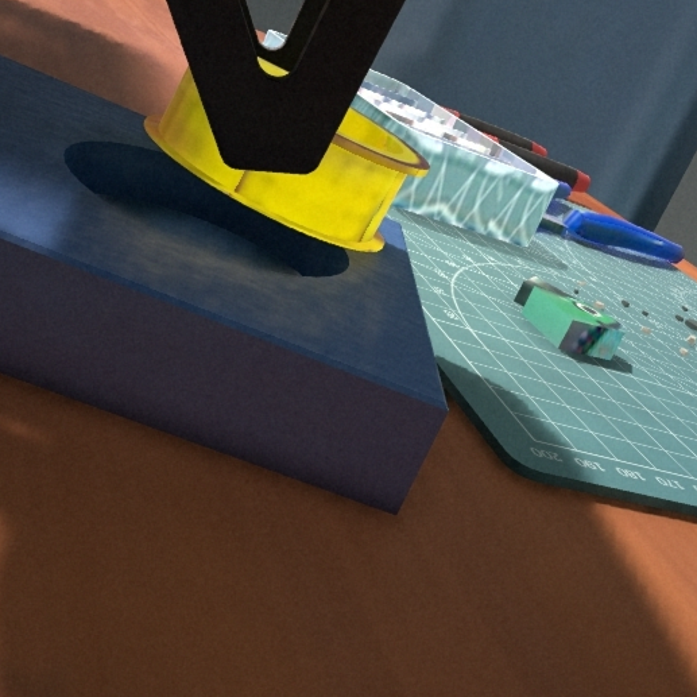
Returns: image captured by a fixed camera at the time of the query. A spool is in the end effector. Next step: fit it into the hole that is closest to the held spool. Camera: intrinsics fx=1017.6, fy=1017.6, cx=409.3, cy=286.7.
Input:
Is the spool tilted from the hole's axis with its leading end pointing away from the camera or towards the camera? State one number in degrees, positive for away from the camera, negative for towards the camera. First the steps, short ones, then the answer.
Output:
If it were straight, the spool would be seen about 77° from end-on
It's seen about 79° from end-on
Its upper end leans 79 - 77 = 2° away from the camera, so its leading end points towards the camera
Answer: -2
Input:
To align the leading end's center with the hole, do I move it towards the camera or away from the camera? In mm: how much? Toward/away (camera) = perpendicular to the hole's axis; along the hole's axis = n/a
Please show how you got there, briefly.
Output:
Leading end at x=267, y=182, hole at x=212, y=205
Gap along the axis ≈ 4.4 mm
Pushed straight in, it lands at x=258, y=204
Its miss has a component of 18.8 px away from the camera
Scale that way ≈ 1.41 px/mm
Offset = 18.8 / 1.41 = 13.3 mm
Answer: towards, 13.3 mm
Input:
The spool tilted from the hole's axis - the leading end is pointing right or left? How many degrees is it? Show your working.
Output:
Leading end at x=267, y=182
10 mm back along its center line: x=292, y=135
If it were straight, that would be at x=288, y=133
The difference has a component of 4.8 px right
At about 5.58 px/mm, that's 4.8 / 5.58 = 0.9 mm
Its upper end leans asin(0.9 / 10) = 5° that way, so its leading end points left
Answer: left, 5°
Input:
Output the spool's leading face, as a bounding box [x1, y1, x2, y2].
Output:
[143, 116, 383, 251]
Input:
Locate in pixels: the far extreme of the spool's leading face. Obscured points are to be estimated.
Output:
x=274, y=159
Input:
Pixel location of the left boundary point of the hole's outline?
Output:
x=68, y=146
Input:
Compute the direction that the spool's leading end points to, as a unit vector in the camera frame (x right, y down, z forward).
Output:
[-0.49, 0.84, 0.22]
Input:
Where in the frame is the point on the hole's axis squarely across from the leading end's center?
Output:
x=222, y=182
